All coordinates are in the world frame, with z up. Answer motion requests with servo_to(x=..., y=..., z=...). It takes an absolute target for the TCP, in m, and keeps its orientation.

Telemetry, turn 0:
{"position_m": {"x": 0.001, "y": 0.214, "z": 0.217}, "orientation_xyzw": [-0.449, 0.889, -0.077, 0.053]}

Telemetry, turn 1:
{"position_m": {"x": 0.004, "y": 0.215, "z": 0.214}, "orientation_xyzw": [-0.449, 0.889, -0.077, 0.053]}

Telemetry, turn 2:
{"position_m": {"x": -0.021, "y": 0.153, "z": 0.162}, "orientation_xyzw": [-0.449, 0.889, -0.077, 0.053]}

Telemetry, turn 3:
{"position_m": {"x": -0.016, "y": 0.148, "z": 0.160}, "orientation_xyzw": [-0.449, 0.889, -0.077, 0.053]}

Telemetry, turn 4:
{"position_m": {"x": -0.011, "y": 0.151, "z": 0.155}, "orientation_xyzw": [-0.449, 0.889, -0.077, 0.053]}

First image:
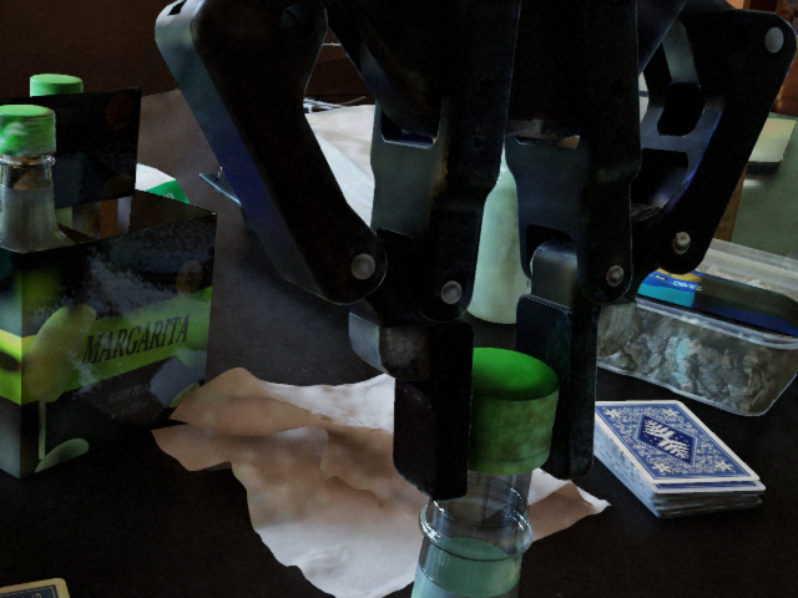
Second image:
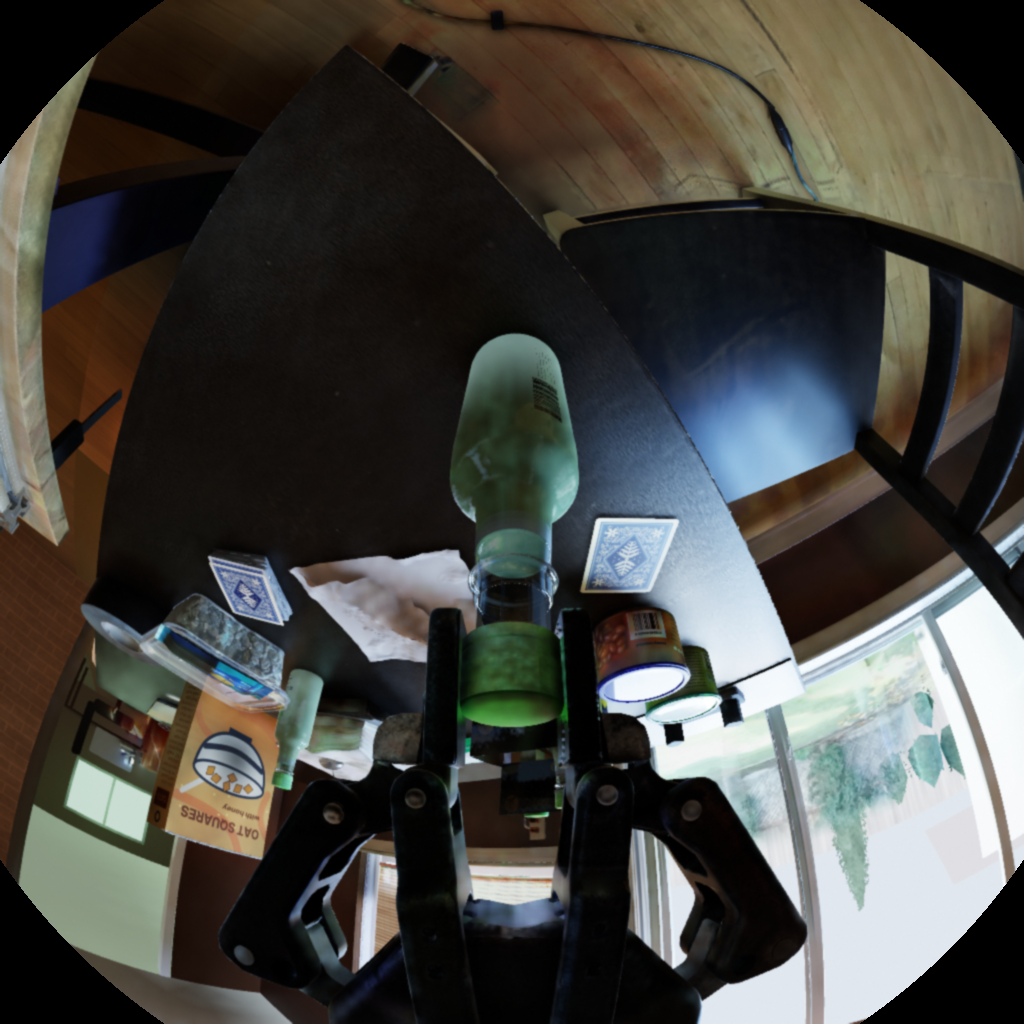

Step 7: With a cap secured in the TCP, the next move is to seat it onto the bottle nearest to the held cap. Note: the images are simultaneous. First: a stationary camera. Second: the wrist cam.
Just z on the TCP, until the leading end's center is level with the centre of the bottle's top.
servo_to(x=-0.011, y=0.151, z=0.153)
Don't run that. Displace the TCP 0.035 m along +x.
servo_to(x=0.024, y=0.151, z=0.155)
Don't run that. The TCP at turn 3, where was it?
{"x": -0.016, "y": 0.148, "z": 0.160}
